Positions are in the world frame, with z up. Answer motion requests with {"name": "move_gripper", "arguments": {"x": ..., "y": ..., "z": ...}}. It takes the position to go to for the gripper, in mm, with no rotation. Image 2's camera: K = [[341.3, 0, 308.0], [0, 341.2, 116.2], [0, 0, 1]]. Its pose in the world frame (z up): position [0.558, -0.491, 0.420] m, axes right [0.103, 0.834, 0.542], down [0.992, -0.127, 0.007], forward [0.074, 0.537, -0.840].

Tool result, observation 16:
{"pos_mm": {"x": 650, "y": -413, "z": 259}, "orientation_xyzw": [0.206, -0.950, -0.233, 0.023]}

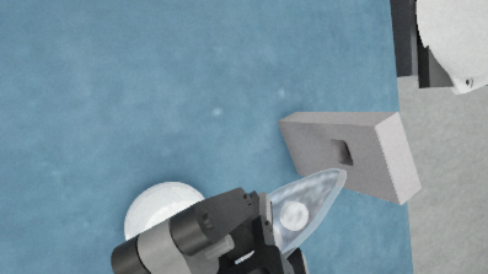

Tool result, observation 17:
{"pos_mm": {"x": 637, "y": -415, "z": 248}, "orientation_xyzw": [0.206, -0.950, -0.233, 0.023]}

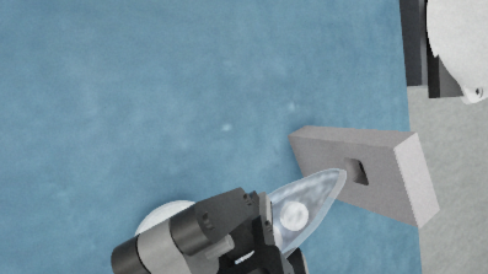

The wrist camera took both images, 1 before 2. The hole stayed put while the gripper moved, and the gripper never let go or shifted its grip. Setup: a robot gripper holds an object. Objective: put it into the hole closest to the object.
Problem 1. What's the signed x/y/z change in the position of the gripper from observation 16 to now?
{"x": -13, "y": -2, "z": -11}

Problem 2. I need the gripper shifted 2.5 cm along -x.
{"name": "move_gripper", "arguments": {"x": 612, "y": -415, "z": 248}}
